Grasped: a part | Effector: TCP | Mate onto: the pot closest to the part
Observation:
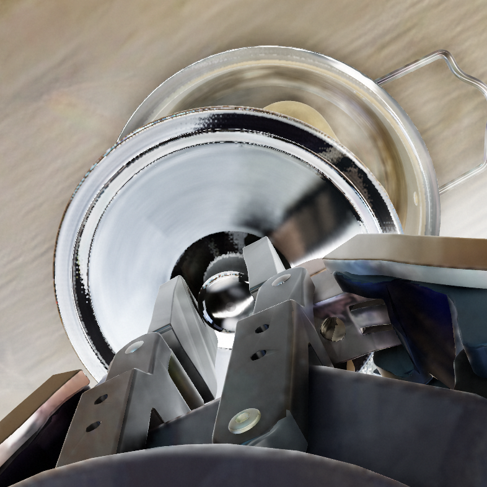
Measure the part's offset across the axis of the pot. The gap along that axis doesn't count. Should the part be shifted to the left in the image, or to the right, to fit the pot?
It should be shifted to the right.
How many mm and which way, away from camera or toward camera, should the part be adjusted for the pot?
16 mm toward the camera.
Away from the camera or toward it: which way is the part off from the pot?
away
